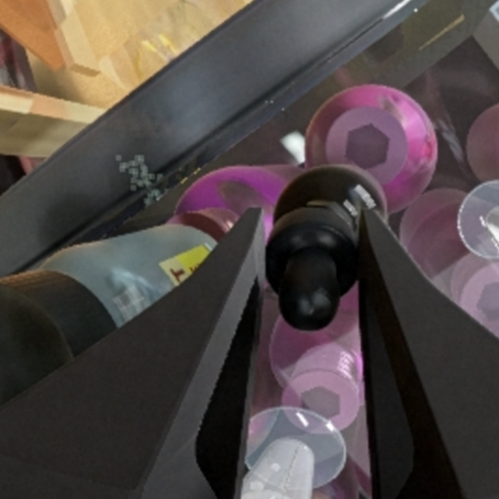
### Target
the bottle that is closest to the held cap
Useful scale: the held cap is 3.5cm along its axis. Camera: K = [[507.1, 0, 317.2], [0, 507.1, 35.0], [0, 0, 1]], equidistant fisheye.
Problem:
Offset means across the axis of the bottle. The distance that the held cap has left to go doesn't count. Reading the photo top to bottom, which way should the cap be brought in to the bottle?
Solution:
Toward the top
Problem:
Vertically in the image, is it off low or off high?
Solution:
Low
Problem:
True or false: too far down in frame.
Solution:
True
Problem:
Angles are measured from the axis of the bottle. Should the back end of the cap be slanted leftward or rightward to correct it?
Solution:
It should be slanted leftward.
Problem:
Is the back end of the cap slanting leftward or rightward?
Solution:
It slants rightward.
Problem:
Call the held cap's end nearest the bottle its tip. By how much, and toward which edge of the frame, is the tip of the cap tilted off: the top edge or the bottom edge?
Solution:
11° toward the top edge
